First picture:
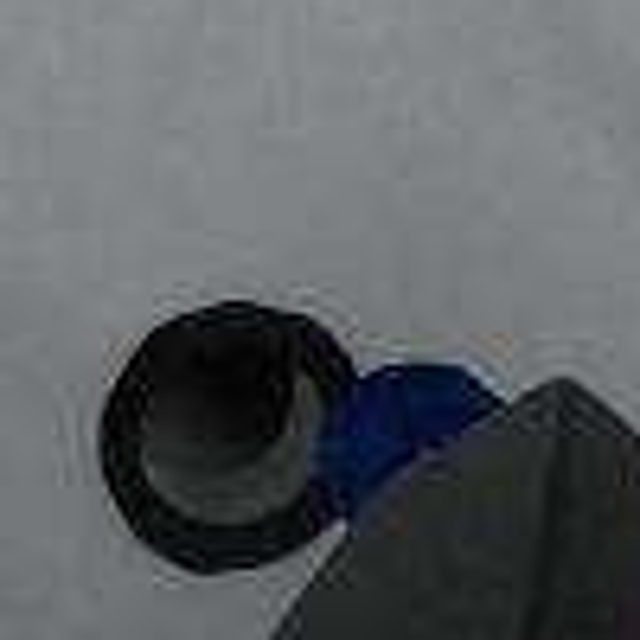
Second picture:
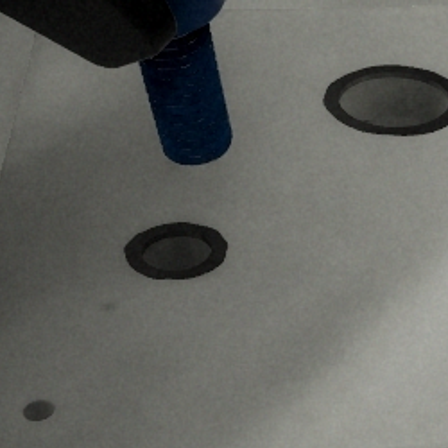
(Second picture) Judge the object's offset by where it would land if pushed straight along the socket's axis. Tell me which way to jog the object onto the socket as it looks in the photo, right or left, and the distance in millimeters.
Left, 4.0 millimeters

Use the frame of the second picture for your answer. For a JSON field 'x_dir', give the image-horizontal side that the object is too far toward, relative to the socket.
right

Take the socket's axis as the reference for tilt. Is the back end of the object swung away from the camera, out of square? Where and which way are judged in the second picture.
No

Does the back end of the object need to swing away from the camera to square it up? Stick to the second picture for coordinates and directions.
Yes

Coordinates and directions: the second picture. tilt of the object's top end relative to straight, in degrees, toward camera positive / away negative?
+12°

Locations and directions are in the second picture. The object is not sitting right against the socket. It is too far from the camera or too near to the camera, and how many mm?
Too near to the camera, by 4.6 mm.

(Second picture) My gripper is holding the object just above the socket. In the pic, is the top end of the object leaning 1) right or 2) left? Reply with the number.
2

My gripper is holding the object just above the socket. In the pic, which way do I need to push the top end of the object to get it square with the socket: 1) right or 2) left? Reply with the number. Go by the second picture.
1
